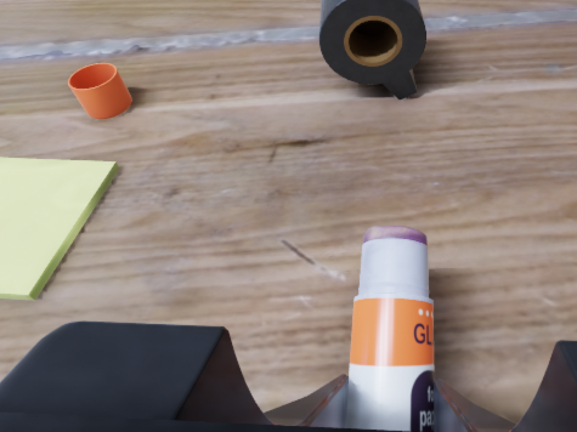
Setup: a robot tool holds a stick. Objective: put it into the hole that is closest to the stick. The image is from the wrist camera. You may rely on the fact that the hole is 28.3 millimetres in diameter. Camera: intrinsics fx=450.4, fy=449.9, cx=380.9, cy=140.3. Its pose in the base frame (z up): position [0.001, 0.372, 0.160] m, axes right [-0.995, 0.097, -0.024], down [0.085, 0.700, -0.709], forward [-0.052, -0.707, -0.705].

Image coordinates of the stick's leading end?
(395, 232)
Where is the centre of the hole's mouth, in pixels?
(373, 42)
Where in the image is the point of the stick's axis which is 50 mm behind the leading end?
(390, 384)
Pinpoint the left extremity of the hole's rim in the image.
(348, 45)
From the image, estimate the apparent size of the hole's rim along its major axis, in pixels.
49 px
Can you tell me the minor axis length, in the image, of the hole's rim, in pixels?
42 px
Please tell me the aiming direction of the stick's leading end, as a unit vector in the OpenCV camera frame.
[0.04, -0.88, 0.47]
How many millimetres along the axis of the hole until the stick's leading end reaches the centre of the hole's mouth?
129 mm
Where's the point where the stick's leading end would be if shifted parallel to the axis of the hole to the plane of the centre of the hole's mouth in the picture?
(373, 42)
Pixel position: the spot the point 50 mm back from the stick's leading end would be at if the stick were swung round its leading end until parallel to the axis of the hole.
(411, 375)
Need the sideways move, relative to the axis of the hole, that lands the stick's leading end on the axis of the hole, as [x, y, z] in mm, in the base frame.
[0.2, 0.0, 0.2]
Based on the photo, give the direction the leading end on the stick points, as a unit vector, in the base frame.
[-0.14, -0.95, 0.29]
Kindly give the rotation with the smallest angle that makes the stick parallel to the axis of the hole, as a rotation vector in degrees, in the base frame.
[17, 0, 7]
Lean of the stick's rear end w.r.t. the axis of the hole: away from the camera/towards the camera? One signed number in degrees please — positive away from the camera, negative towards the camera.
16.6
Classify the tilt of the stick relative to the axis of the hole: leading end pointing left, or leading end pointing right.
right
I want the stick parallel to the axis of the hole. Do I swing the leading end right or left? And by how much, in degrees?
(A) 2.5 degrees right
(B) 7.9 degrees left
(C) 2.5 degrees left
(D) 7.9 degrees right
B
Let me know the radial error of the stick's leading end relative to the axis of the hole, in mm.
0 mm
